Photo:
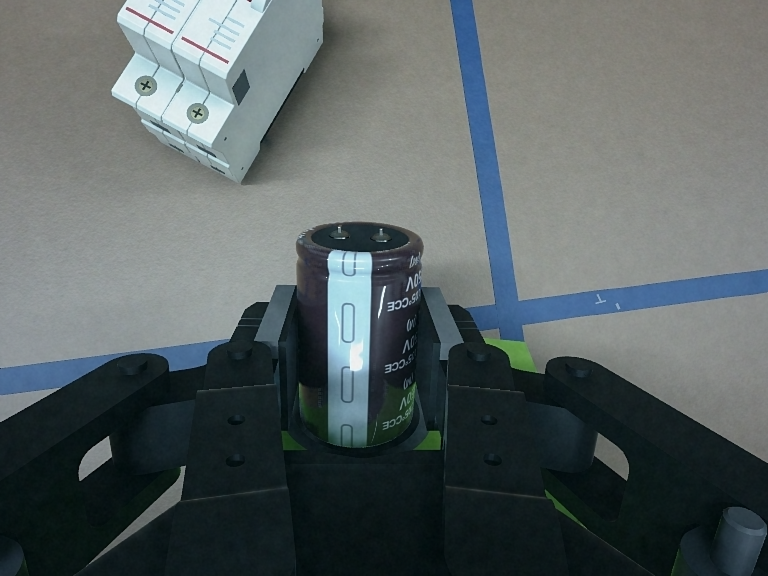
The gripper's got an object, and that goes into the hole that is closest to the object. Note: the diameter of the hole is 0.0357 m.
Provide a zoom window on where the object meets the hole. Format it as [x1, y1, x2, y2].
[90, 140, 480, 530]
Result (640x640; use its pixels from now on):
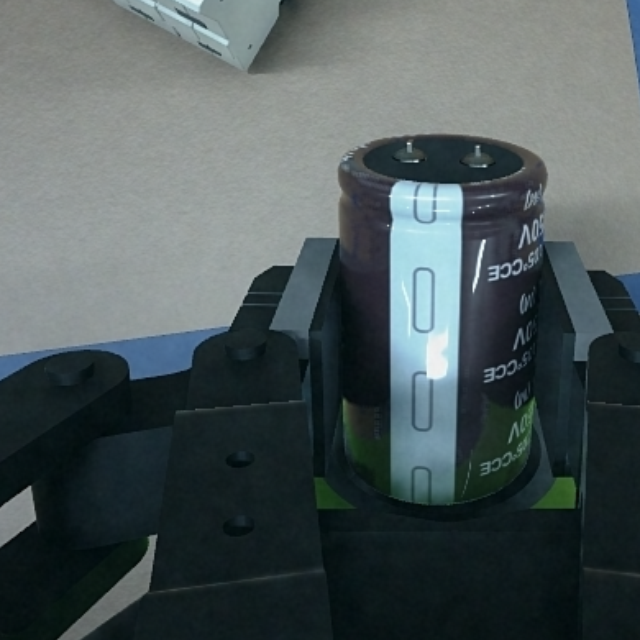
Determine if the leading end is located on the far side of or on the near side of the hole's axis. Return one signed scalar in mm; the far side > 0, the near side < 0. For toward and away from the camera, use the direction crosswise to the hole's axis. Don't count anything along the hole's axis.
-4.7
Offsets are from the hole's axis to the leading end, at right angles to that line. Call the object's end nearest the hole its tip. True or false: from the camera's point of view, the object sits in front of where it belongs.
True
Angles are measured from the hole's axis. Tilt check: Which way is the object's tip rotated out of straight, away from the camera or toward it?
The tip is rotated 4.3° toward the camera.
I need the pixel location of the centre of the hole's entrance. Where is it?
(438, 440)
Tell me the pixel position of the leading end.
(437, 450)
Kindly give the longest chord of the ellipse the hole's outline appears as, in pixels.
208 px
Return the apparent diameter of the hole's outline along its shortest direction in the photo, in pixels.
133 px
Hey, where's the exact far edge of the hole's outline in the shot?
(443, 380)
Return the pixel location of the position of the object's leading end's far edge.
(442, 401)
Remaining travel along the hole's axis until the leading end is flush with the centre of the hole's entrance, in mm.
1.7 mm
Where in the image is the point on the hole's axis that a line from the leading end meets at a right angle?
(438, 432)
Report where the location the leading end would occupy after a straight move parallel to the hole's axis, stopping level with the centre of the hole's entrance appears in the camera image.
(436, 457)
